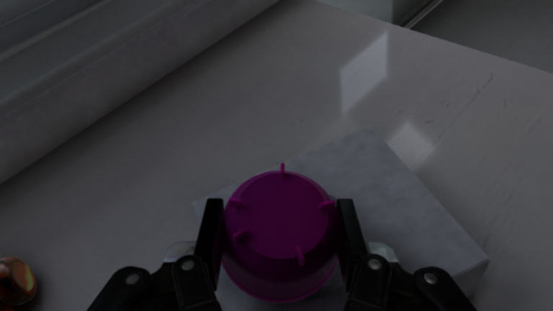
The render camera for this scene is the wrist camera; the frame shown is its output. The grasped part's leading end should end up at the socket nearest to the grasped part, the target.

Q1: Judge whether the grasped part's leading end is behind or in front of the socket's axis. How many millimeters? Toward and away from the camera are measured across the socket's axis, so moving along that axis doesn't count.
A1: In front, 3.9 mm
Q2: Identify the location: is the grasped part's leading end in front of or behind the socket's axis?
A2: In front
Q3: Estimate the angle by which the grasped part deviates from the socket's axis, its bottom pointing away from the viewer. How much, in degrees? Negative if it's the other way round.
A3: 11.8
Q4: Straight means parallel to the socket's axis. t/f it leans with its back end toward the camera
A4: true
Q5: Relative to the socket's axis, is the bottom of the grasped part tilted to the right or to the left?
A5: Left
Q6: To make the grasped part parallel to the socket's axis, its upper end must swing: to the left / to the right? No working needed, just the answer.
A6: Left
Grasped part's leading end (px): [279, 239]
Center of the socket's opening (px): [301, 240]
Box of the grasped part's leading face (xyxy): [218, 185, 340, 303]
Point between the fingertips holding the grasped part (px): [279, 209]
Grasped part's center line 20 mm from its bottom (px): [280, 223]
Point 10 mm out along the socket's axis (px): [299, 230]
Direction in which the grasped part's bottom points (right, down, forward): [-0.03, 0.54, 0.84]
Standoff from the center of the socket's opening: 13.6 mm
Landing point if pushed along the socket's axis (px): [283, 252]
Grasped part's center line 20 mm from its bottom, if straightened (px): [271, 217]
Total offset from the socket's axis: 11.6 mm
